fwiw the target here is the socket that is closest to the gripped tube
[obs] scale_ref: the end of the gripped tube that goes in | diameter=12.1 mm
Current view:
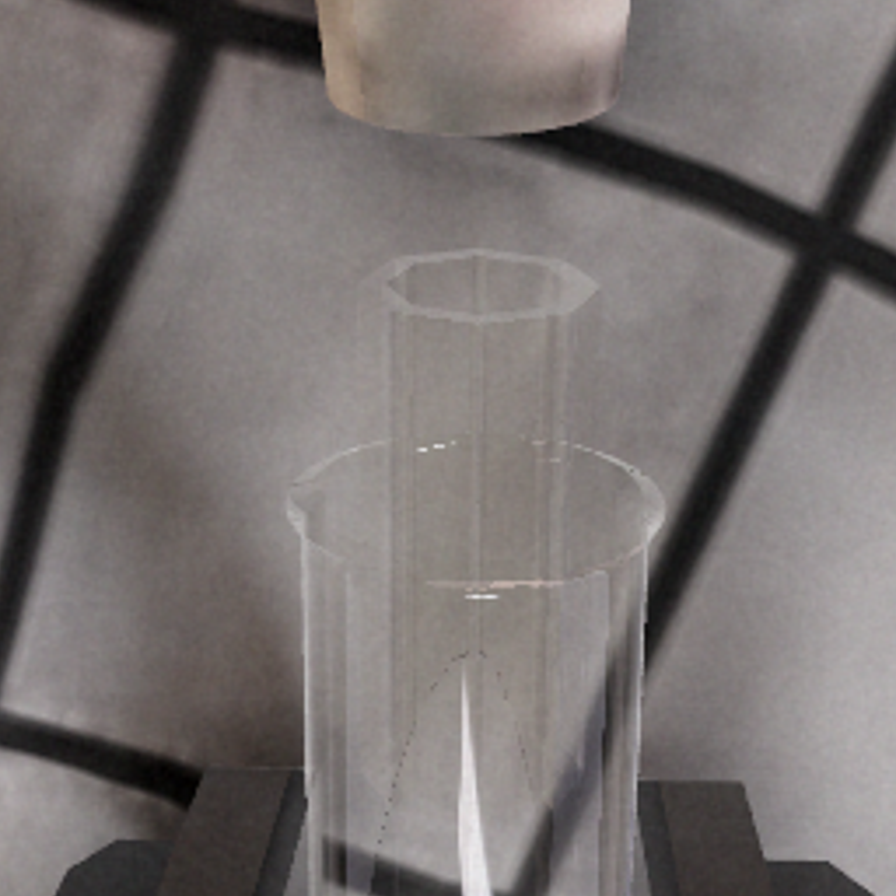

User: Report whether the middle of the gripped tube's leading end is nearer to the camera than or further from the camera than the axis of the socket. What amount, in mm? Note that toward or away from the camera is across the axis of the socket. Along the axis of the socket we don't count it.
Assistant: 2 mm further
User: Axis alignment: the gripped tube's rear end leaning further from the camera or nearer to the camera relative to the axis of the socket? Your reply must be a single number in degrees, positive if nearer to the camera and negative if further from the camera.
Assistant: 1.3
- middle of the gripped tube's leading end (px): (479, 284)
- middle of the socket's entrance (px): (473, 97)
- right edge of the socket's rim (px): (605, 96)
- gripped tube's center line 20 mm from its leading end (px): (474, 624)
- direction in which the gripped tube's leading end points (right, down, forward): [0.02, -0.91, -0.42]
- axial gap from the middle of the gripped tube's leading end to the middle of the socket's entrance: 11 mm
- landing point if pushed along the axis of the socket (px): (478, 89)
